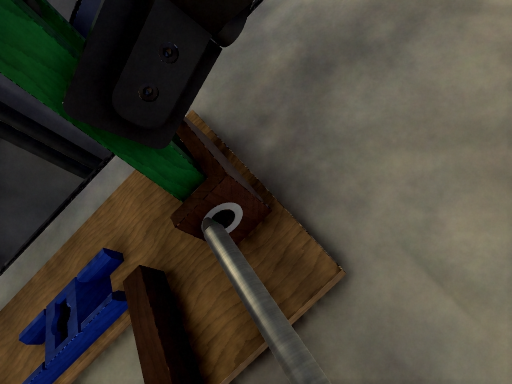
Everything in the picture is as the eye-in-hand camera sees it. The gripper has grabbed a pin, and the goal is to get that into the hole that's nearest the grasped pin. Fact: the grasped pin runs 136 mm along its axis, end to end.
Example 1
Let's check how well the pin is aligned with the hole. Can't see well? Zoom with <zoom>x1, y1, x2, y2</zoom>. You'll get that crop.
<zoom>140, 160, 260, 280</zoom>
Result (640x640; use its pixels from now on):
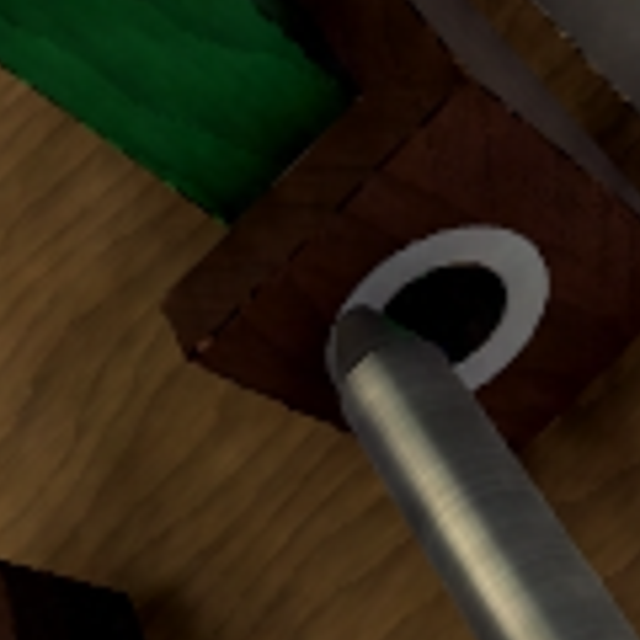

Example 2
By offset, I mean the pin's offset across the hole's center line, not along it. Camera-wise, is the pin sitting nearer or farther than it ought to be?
nearer

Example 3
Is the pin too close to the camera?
Yes.
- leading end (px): [353, 320]
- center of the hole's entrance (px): [439, 321]
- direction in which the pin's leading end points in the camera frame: [-0.52, -0.56, 0.64]
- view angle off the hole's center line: 50°
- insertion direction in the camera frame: [-0.51, -0.57, 0.65]
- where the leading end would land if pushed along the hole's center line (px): [346, 307]
